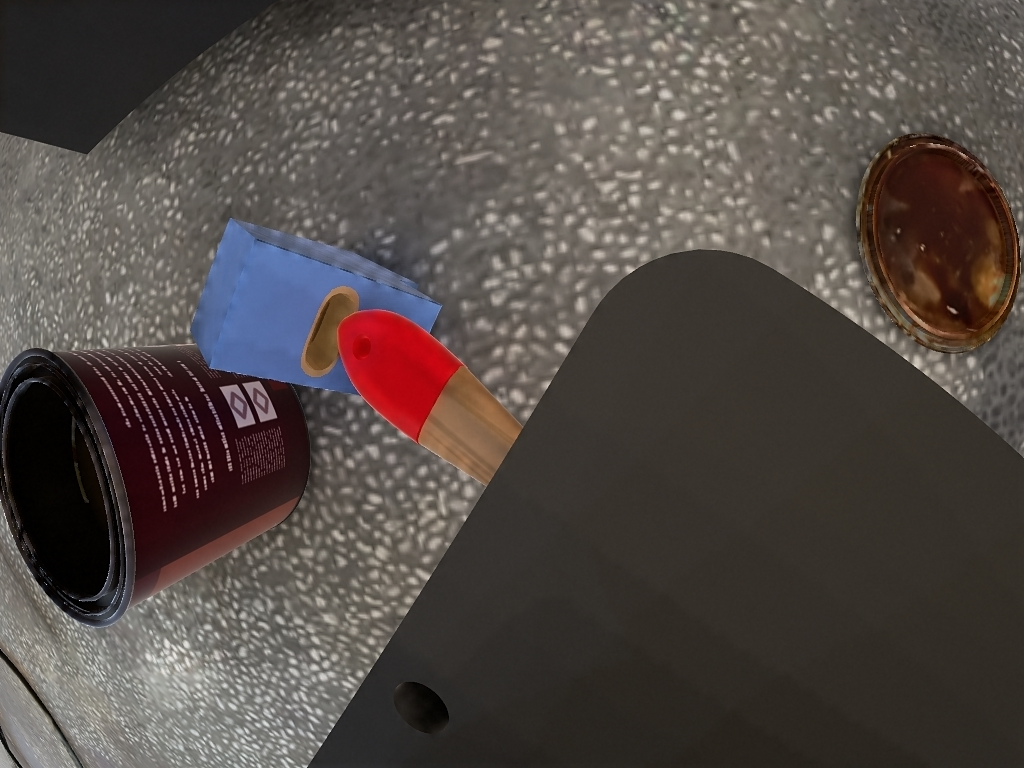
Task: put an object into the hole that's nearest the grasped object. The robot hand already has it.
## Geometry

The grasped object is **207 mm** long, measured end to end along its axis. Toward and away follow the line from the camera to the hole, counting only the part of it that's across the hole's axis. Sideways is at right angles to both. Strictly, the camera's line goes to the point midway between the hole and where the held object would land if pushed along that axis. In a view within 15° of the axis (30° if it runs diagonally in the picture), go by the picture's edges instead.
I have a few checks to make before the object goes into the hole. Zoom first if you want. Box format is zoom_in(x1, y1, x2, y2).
zoom_in(250, 230, 540, 520)
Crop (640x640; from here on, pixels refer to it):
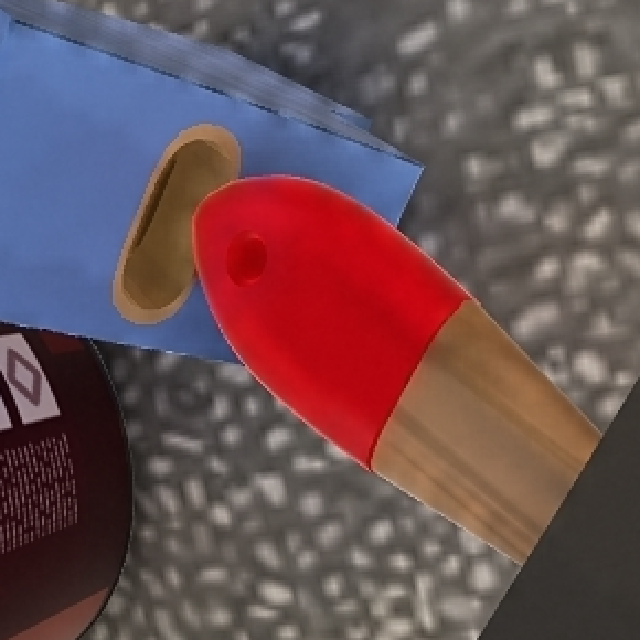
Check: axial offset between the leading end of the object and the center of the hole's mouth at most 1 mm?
yes
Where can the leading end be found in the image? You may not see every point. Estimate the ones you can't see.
(208, 207)
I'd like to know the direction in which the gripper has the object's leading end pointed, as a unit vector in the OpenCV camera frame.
[-0.73, -0.54, 0.42]
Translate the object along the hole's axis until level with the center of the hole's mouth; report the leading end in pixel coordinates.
(206, 205)
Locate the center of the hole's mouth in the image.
(176, 226)
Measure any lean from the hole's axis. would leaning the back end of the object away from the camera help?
no
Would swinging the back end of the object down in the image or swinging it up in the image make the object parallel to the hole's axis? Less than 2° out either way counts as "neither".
neither
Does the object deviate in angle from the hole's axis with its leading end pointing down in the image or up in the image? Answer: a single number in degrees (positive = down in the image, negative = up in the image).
-1
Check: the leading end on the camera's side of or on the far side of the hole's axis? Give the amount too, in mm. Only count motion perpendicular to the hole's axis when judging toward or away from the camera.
1.8 mm to the far side
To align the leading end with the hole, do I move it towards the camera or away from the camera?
towards
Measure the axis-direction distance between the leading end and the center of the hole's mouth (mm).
0.8
